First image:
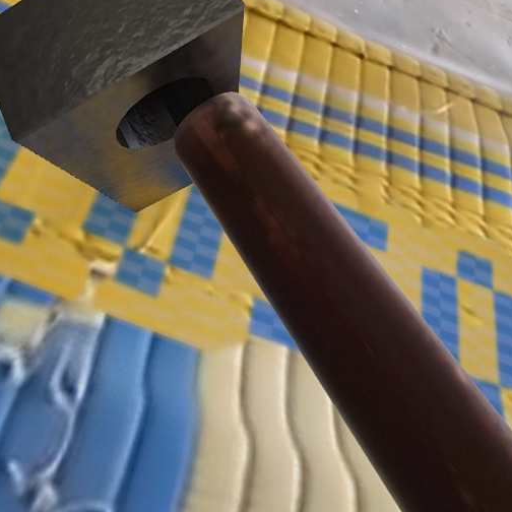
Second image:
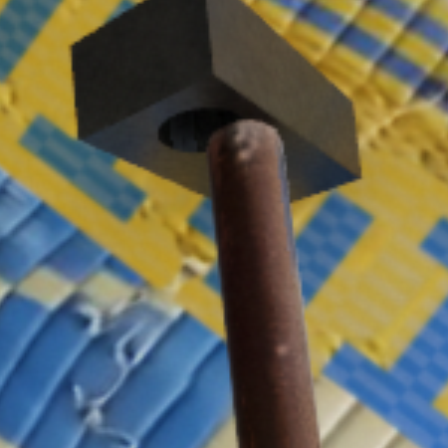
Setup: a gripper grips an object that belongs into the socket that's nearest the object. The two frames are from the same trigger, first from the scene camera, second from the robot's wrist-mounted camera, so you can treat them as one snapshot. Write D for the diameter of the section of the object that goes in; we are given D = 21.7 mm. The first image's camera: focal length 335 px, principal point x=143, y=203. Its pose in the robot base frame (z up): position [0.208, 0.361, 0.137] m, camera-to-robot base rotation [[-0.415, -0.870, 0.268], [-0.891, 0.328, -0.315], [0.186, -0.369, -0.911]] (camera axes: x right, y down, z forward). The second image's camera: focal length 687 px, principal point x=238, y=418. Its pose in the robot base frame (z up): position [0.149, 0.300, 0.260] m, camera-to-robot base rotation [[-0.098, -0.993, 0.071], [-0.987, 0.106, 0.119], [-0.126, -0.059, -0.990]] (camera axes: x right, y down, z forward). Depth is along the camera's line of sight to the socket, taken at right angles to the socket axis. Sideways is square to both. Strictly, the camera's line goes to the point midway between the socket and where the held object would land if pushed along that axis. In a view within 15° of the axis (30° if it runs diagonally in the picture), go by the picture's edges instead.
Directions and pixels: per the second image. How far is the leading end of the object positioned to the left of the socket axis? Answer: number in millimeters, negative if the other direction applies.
-11.2
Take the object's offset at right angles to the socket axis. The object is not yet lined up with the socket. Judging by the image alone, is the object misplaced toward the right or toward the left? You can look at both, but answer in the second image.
Toward the right
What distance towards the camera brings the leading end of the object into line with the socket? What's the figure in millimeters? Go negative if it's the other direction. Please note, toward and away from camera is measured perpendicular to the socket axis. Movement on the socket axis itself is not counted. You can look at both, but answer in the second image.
1.2
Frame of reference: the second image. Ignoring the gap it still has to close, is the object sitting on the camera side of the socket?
No
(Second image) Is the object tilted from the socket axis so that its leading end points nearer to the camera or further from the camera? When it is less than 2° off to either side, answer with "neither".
further
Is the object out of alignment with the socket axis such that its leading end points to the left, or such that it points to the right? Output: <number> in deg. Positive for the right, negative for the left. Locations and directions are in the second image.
-1
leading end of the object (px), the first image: x=207, y=123
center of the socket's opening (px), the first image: x=165, y=117
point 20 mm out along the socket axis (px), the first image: x=205, y=189
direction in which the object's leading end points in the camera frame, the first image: [-0.45, -0.82, 0.35]
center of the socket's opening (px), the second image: x=202, y=131
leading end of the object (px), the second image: x=243, y=141
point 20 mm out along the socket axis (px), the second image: x=209, y=200
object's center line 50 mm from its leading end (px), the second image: x=262, y=307
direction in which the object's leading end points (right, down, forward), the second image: [-0.11, -0.98, 0.18]
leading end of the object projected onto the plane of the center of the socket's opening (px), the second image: x=242, y=129
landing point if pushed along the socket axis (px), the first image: x=201, y=111
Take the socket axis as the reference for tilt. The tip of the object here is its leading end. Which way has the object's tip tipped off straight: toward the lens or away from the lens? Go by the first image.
Away from the lens, by 4°.
